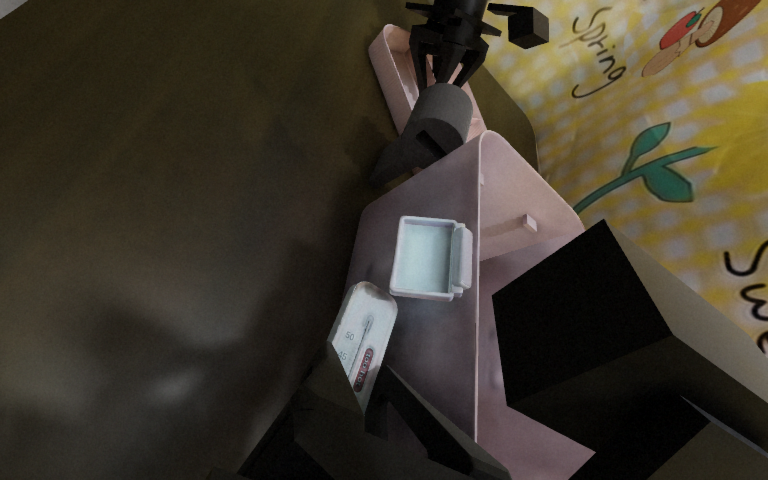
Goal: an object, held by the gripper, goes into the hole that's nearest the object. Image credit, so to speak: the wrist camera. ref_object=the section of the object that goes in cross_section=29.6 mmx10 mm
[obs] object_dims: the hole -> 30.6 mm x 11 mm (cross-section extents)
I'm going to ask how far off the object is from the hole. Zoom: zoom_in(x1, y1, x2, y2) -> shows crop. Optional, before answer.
zoom_in(240, 60, 590, 410)
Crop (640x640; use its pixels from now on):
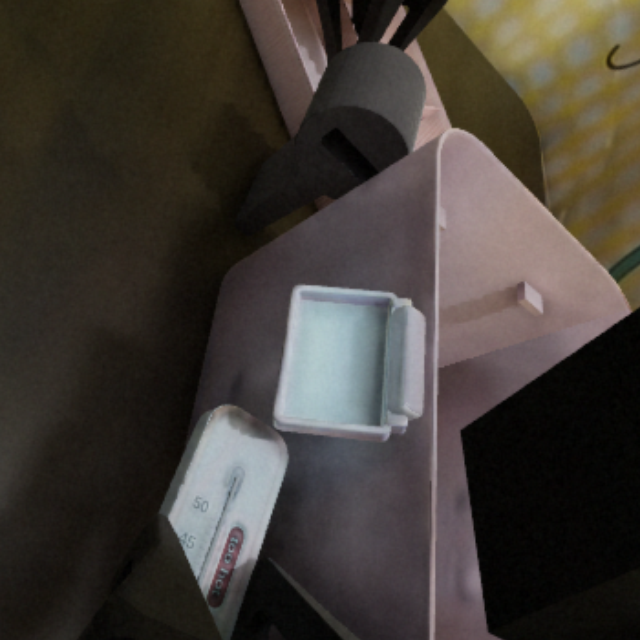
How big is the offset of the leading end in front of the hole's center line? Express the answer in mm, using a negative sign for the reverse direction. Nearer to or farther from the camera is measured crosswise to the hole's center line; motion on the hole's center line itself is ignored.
5
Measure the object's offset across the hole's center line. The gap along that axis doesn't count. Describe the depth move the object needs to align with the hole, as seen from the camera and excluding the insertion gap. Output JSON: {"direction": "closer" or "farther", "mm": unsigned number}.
{"direction": "farther", "mm": 5}
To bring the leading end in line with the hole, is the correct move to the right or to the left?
right
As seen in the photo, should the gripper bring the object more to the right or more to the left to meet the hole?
It should bring it more to the right.
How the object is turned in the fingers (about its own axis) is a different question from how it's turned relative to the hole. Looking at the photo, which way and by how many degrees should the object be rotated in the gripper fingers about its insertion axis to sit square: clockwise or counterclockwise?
counterclockwise, 6°
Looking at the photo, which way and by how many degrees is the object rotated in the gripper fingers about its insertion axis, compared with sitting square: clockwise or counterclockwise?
clockwise, 6°
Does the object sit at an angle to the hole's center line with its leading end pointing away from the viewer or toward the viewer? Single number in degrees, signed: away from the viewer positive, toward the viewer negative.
-4
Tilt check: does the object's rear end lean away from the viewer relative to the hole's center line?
yes
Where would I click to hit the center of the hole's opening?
(350, 158)
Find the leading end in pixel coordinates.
(250, 421)
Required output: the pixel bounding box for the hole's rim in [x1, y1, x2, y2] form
[318, 126, 382, 187]
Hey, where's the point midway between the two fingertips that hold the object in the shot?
(201, 555)
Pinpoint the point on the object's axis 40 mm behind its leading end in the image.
(202, 549)
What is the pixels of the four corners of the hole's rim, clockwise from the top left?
(318, 140), (336, 126), (382, 175), (363, 187)
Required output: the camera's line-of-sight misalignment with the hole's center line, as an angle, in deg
37°
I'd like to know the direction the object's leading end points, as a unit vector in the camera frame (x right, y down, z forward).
[0.31, -0.78, 0.54]
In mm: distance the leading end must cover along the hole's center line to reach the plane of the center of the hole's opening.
142 mm
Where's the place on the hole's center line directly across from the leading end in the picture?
(257, 432)
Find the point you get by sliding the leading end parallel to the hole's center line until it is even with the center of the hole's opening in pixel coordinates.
(346, 146)
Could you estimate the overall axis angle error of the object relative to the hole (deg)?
4°
